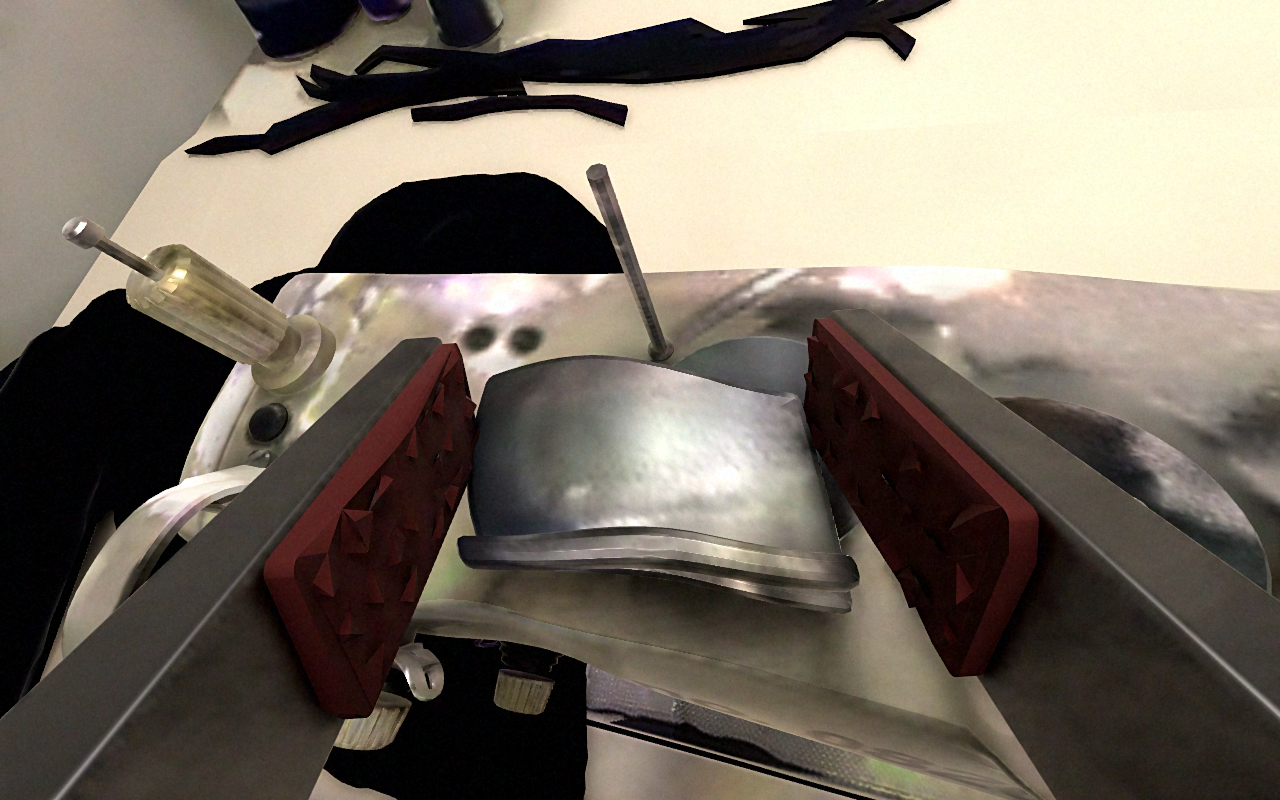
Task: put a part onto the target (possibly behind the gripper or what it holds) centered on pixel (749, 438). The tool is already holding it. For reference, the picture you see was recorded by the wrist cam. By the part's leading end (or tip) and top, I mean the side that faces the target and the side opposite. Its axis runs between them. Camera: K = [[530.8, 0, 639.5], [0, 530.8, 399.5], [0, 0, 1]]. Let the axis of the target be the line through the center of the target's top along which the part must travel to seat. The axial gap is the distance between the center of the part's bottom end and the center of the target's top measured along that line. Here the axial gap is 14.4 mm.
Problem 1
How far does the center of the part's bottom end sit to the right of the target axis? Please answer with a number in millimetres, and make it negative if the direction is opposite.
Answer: -14.9
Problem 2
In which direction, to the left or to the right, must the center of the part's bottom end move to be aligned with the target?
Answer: right
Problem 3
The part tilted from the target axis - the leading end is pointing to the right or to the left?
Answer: left
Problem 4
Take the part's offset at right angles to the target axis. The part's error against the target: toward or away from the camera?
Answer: Toward
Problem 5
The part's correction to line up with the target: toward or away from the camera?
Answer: Away
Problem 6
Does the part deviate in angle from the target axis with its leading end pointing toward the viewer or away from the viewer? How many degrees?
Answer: toward, 2 degrees
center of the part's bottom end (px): [650, 465]
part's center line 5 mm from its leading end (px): [650, 450]
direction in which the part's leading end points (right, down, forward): [0.03, 0.49, 0.87]
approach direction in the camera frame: [0.23, 0.39, 0.89]
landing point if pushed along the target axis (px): [669, 490]
